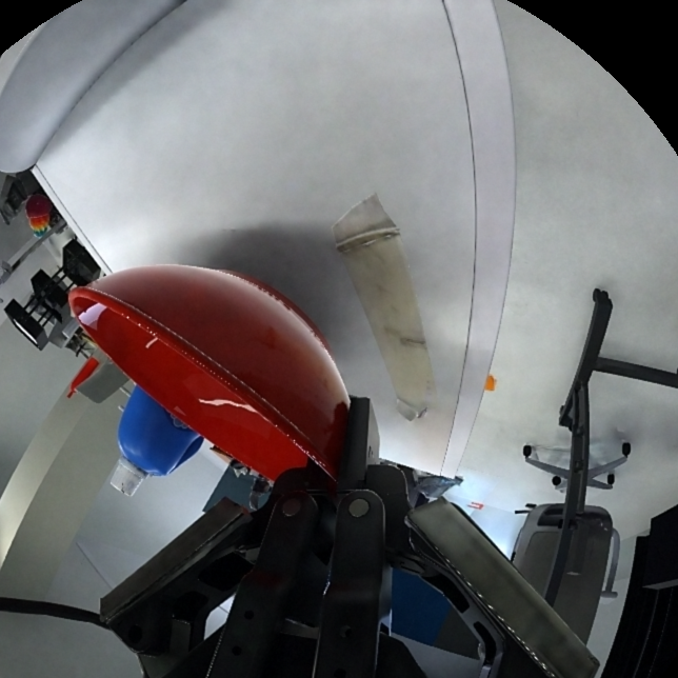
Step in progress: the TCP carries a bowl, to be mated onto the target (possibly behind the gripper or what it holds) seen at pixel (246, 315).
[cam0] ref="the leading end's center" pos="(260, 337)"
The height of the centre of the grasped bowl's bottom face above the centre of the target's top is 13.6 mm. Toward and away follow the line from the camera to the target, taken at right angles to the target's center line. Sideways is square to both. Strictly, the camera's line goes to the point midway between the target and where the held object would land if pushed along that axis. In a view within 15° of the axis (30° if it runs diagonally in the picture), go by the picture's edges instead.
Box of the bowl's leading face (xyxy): [194, 269, 336, 391]
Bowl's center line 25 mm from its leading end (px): (231, 374)
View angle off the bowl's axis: 65°
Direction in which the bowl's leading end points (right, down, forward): [0.52, -0.79, 0.32]
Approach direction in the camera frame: [0.45, -0.81, 0.39]
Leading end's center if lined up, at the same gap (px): (233, 331)
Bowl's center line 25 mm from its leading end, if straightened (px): (234, 374)
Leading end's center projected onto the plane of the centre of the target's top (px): (273, 319)
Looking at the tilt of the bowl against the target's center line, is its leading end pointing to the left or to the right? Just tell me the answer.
Right
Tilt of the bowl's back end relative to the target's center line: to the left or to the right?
Left
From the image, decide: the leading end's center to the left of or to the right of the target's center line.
Right
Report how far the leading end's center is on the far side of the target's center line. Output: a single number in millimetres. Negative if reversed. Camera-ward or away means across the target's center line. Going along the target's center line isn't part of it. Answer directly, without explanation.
-12.7
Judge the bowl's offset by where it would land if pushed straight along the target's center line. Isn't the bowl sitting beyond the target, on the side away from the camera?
No
